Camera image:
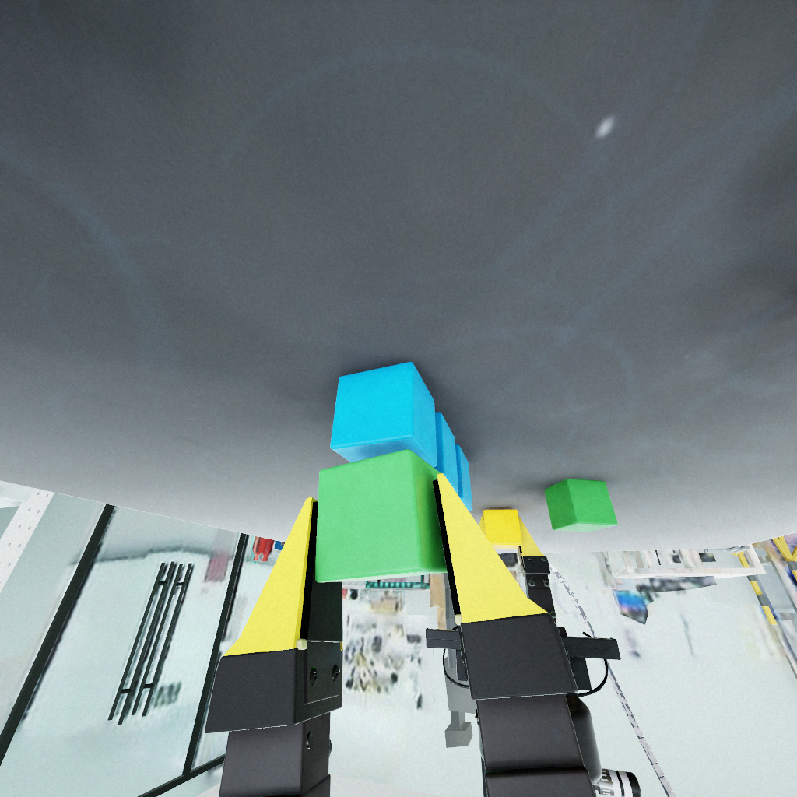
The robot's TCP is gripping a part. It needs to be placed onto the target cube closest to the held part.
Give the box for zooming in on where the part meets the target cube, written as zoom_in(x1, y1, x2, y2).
zoom_in(200, 260, 510, 570)
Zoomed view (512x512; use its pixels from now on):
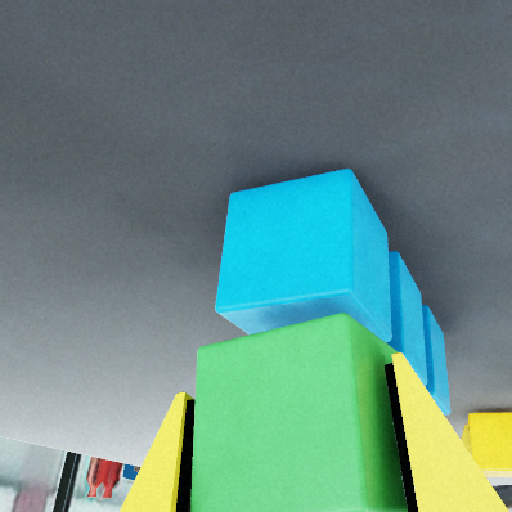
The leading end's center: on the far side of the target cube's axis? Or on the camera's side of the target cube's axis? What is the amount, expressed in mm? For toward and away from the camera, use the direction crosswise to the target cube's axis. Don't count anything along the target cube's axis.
camera's side, 10.3 mm
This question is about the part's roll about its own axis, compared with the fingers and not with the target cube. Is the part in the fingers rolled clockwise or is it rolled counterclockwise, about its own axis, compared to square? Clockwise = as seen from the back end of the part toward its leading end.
counterclockwise
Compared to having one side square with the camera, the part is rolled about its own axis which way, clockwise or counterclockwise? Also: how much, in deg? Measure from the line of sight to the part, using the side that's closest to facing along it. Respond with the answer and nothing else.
counterclockwise, 26 deg
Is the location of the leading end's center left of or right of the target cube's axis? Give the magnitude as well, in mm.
left, 0.3 mm
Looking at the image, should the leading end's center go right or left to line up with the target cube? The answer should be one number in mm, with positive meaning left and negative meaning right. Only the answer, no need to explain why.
-0.3
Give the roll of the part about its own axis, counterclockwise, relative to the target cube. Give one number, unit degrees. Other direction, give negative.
4
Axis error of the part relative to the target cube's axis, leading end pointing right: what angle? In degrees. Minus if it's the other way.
-5
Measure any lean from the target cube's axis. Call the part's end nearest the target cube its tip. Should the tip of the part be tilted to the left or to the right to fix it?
The tip should be tilted to the right.
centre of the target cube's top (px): (308, 328)
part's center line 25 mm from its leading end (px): (314, 492)
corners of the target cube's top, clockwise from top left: (211, 311), (352, 292), (393, 343), (275, 355)
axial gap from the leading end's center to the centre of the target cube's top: 8.1 mm
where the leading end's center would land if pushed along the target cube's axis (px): (307, 310)
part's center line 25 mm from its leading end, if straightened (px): (300, 492)
